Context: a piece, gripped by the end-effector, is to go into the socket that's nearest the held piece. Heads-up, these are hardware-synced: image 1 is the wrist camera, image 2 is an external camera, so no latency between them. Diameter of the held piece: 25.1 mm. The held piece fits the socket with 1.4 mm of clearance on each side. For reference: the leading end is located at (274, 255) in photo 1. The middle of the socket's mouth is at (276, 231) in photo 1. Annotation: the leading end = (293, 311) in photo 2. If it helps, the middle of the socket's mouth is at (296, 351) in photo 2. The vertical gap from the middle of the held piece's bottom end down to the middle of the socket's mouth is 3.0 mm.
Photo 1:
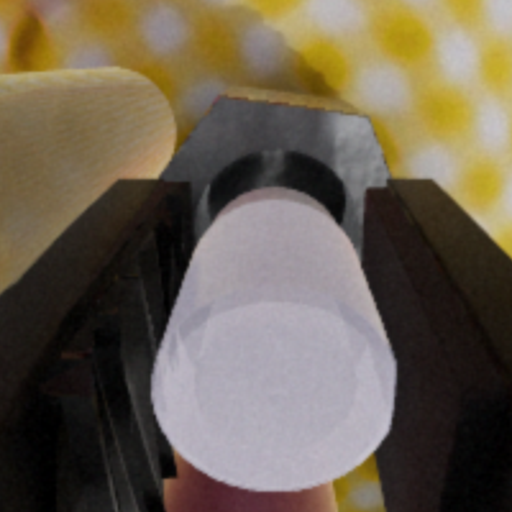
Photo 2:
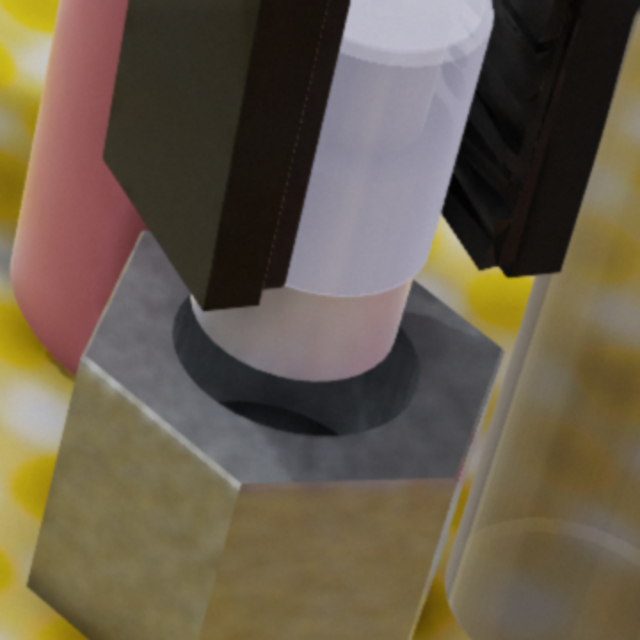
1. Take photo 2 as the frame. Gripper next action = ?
Shift the piece 1.5 mm right and 2.9 mm closer to the camera. Then slide it straight in.
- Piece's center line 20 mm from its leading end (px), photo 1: (274, 303)
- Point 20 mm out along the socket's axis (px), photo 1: (276, 273)
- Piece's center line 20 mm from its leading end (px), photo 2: (332, 171)
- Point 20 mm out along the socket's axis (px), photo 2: (335, 211)
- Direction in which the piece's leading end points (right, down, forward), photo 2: [-0.20, 0.73, 0.66]
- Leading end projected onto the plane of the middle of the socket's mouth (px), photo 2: (288, 332)
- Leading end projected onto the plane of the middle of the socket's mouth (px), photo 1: (274, 249)
